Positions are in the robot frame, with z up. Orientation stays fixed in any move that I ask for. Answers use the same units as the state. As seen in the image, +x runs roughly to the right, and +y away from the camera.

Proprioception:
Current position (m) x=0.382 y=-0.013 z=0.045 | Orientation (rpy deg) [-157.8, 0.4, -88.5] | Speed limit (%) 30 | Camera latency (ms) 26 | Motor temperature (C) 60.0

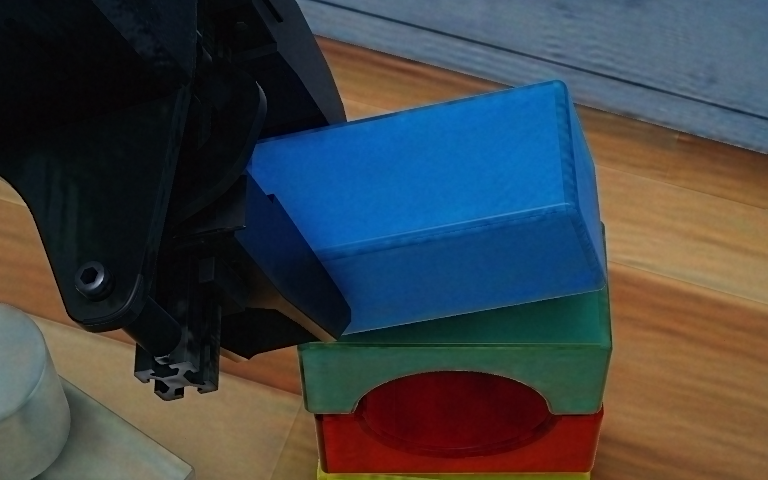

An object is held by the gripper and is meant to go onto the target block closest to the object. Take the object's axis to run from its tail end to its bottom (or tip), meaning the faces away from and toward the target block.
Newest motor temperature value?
60.0 C
